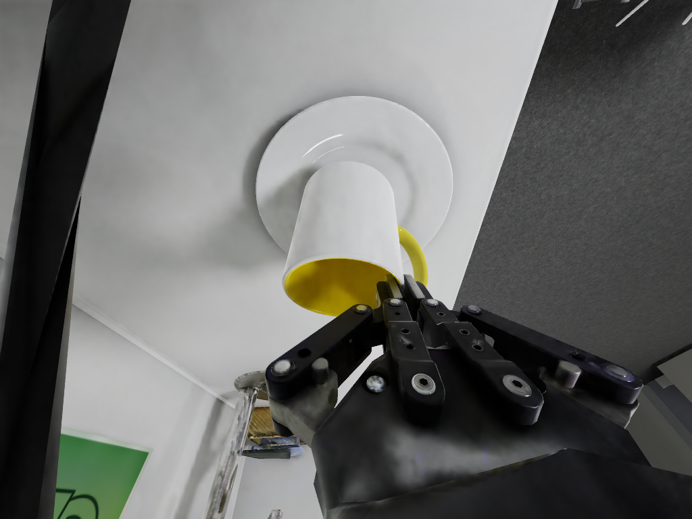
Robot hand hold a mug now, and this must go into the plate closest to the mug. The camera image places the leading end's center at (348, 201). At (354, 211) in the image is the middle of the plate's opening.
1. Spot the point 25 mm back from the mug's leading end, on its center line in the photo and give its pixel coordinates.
(347, 220)
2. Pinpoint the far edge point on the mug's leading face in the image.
(351, 232)
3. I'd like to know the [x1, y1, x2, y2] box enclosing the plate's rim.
[261, 104, 447, 273]
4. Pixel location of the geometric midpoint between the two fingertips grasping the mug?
(396, 287)
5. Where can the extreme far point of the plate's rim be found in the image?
(357, 273)
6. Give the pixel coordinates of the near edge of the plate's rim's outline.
(348, 104)
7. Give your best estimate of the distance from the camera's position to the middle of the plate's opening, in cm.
23.6 cm
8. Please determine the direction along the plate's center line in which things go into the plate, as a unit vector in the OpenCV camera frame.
[-0.02, -0.69, 0.73]
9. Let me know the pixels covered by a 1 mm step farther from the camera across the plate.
0.9
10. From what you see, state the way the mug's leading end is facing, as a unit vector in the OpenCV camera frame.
[0.05, -0.79, 0.61]
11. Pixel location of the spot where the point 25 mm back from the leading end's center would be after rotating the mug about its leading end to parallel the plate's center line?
(349, 216)
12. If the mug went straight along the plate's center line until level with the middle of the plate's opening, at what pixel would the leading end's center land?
(348, 197)
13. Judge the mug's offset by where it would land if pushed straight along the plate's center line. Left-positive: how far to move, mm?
-4.9 mm
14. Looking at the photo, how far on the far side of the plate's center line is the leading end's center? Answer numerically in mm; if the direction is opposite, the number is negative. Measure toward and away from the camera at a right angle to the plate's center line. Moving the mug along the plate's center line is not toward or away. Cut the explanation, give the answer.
-14.9
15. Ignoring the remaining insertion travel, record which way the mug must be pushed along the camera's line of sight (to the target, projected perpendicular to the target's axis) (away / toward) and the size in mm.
Away, 14.9 mm
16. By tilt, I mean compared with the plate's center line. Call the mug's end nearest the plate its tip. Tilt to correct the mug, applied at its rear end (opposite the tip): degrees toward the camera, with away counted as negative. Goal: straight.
9°
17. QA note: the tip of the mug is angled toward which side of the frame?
Right
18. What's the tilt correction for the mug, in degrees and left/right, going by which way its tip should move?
4° left
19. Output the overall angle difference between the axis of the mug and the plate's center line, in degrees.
10
